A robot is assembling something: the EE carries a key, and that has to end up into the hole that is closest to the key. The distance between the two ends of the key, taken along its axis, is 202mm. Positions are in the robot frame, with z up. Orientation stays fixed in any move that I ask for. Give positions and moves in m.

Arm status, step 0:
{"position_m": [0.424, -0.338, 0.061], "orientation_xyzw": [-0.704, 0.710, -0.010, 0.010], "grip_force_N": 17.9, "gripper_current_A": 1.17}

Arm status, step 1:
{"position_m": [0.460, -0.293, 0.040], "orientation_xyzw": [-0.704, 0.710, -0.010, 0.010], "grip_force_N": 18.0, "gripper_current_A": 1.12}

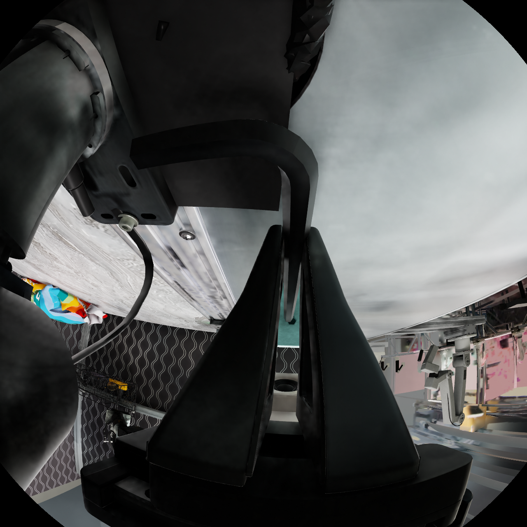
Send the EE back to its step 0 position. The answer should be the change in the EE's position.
[-0.036, -0.045, 0.021]
